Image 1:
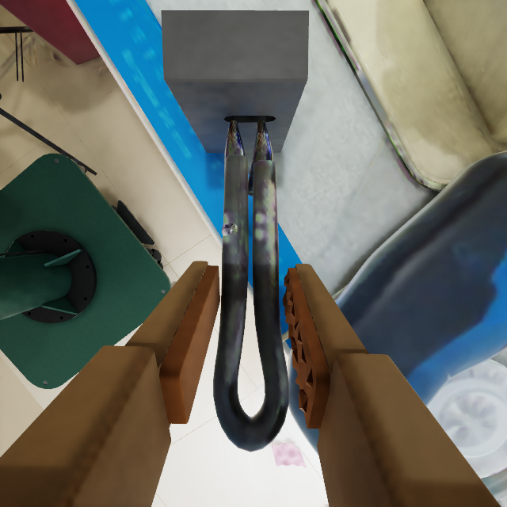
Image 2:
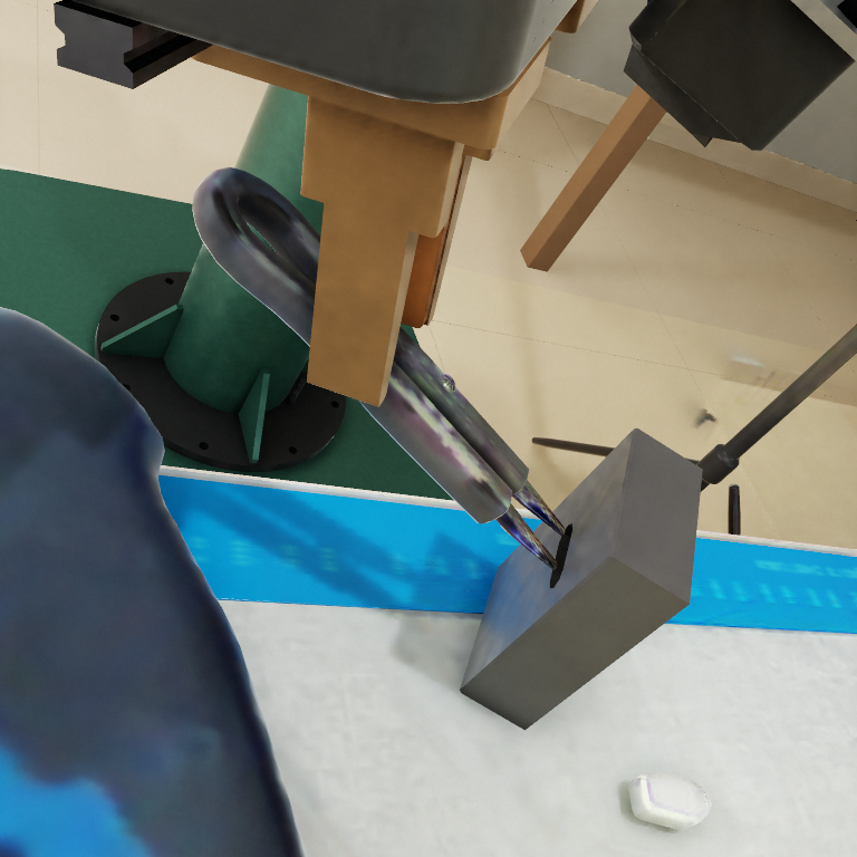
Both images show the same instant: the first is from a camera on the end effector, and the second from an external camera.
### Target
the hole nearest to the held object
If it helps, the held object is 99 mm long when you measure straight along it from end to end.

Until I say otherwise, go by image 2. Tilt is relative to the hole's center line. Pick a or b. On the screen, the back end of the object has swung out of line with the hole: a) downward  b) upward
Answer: b
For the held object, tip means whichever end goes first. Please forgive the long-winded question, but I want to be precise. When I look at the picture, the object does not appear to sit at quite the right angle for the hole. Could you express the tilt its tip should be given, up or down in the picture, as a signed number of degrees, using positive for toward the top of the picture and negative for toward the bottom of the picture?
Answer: +14°
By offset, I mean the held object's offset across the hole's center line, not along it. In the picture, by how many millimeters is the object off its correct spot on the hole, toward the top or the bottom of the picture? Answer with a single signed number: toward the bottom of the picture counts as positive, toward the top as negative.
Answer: -1 mm
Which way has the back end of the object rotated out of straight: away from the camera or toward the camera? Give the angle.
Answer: Toward the camera, 13°
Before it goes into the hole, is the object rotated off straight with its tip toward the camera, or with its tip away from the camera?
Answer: It's rotated with its tip away from the camera.
